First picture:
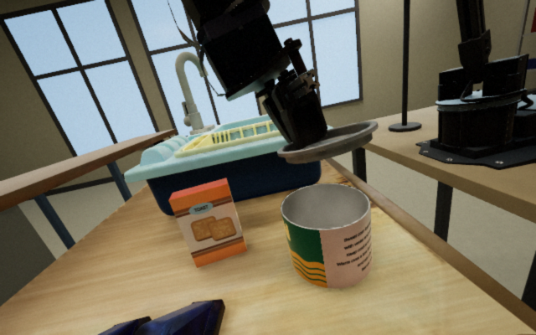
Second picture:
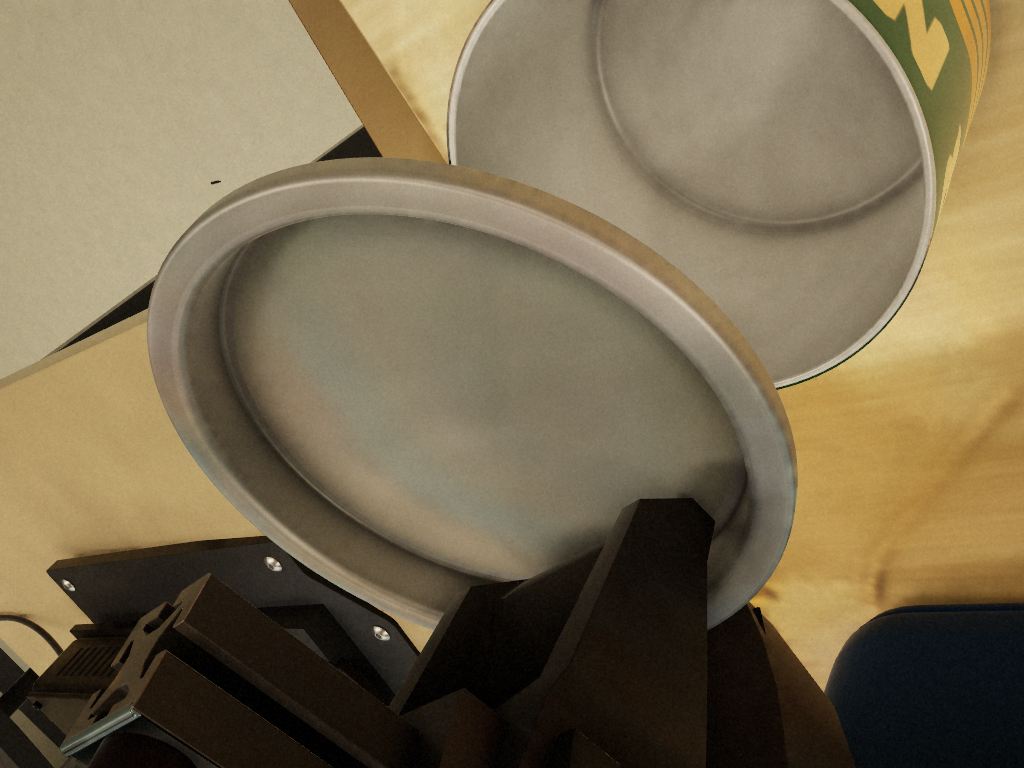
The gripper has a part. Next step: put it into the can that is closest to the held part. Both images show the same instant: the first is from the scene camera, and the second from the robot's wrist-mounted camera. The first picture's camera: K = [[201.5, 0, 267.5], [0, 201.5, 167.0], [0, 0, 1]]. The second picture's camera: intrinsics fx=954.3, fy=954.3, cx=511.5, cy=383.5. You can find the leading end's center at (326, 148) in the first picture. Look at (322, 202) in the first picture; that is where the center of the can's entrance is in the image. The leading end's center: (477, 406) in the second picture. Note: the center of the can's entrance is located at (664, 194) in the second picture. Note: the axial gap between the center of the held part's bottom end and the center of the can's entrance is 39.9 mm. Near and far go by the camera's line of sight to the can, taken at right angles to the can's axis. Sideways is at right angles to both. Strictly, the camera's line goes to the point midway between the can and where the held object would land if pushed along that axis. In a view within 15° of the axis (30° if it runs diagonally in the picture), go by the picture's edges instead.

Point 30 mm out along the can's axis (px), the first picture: (317, 165)
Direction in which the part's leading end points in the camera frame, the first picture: [0.32, 0.93, 0.19]
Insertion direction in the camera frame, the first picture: [0.20, 0.92, 0.33]
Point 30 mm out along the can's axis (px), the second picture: (566, 323)
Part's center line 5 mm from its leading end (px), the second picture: (462, 439)
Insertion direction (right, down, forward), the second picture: [0.46, -0.59, 0.66]
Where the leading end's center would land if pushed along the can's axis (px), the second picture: (620, 225)
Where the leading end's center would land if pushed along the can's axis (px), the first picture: (332, 198)
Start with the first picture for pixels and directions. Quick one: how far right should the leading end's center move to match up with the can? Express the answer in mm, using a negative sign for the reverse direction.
-7.2
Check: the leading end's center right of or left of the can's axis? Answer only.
Right
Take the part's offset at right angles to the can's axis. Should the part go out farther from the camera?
No
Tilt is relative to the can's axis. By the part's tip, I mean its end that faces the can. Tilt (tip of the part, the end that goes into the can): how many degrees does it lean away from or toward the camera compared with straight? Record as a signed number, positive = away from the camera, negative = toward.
-6°
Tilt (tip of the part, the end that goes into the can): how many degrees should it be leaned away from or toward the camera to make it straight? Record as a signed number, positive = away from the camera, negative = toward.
6°
